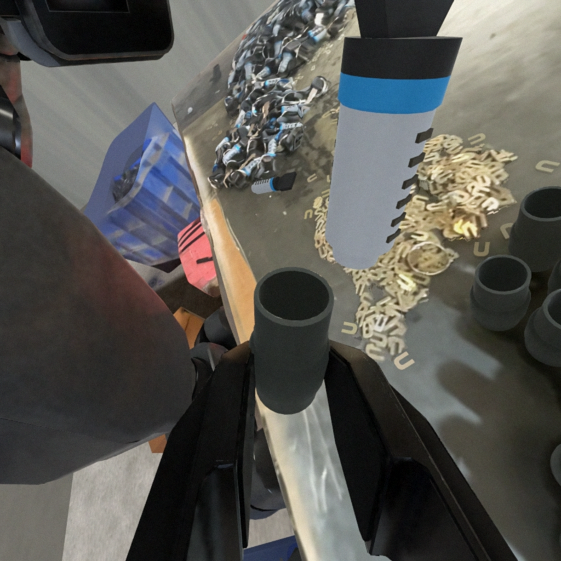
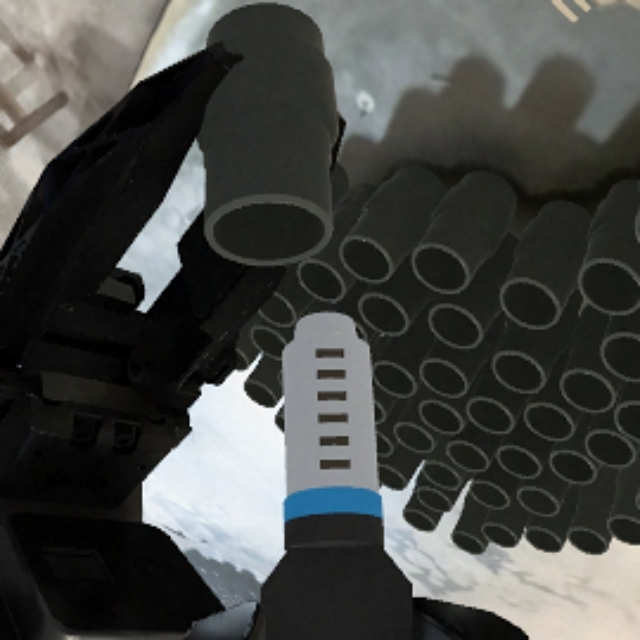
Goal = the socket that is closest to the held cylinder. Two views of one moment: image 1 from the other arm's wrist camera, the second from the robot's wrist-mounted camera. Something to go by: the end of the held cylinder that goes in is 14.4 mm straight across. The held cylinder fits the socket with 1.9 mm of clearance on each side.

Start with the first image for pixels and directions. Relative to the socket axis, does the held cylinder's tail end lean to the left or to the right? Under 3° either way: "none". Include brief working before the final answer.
Leading end at (354, 255)
30 mm back along its center line: (386, 103)
If it were straight, that would be at (391, 103)
The difference has a component of 4.2 px to the left
At about 6.54 px/mm, that's 4.2 / 6.54 = 0.6 mm
Its tail end leans asin(0.6 / 30) = 1° that way, so its leading end points to the right
So: none
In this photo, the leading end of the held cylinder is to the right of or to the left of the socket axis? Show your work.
Leading end at (354, 255), socket at (294, 292)
Gap along the axis ≈ 12.4 mm
Pushed straight in, it lands at (345, 293)
Its miss has a component of 50.9 px to the right
Scale that way ≈ 3.91 px/mm
Offset = 50.9 / 3.91 = 13.0 mm
So: right
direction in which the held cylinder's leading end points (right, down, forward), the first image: [0.00, 0.75, 0.67]
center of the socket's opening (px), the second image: (268, 235)
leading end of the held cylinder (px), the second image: (325, 326)
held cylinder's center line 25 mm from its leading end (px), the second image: (331, 467)
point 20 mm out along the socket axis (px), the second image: (271, 343)
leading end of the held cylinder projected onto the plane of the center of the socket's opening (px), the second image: (321, 264)
